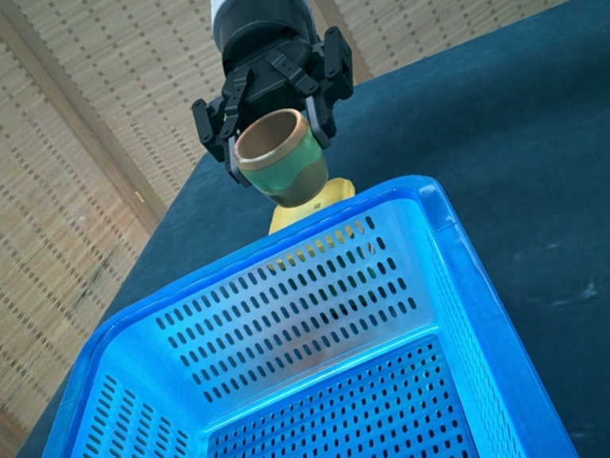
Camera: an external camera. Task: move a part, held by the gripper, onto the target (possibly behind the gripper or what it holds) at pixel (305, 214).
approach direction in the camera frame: [0.47, 0.76, 0.45]

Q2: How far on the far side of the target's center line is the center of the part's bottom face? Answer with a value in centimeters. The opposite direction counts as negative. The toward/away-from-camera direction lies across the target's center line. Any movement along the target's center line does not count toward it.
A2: -1.82
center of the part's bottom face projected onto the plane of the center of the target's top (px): [320, 218]
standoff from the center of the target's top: 2.98 cm
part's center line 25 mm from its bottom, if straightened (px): [286, 160]

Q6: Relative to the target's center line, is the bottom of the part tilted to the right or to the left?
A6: right

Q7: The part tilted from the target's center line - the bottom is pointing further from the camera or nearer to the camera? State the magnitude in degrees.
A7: 8 degrees further

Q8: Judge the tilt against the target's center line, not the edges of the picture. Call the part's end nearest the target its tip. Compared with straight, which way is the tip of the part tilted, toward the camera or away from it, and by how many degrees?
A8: Away from the camera, 8°
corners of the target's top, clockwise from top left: [275, 202], [345, 172], [342, 228], [262, 260]
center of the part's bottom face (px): [302, 187]
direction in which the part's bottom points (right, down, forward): [0.48, 0.67, 0.57]
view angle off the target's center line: 64 degrees
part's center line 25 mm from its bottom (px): [285, 163]

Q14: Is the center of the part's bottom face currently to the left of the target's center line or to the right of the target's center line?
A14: right

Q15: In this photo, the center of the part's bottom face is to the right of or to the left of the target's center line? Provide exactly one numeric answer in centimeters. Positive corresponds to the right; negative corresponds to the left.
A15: 0.85
